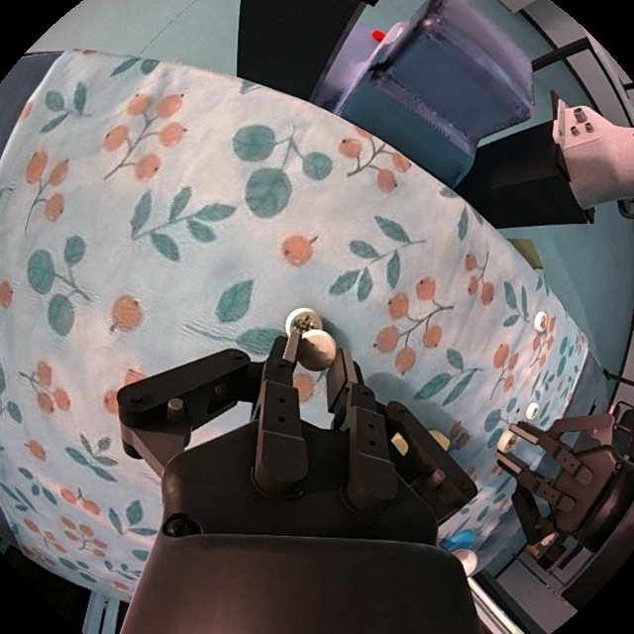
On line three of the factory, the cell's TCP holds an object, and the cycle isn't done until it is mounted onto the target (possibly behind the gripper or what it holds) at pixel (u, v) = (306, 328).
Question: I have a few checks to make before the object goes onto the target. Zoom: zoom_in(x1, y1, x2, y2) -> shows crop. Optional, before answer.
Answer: zoom_in(270, 270, 390, 390)
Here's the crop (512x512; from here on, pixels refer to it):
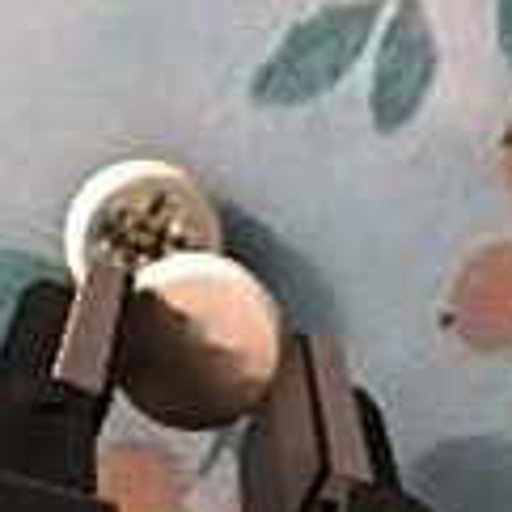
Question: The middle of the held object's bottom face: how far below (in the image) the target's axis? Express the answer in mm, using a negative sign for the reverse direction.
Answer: 10.2
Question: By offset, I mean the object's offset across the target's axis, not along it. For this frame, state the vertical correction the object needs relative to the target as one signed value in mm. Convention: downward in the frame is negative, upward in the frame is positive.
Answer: +10.2 mm
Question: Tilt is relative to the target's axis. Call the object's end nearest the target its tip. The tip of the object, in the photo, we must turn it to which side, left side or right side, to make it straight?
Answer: left
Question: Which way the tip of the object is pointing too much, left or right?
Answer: It points too much to the right.
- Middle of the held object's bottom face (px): [193, 332]
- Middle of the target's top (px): [152, 246]
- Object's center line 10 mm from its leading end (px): [197, 353]
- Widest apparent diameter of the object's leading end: 165 px
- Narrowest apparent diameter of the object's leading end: 157 px
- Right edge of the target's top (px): [227, 241]
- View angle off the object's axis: 17 deg
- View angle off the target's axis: 17 deg
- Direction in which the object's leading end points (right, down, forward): [-0.07, -0.17, 0.98]
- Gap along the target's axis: 13.5 mm
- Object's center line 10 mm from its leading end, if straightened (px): [211, 352]
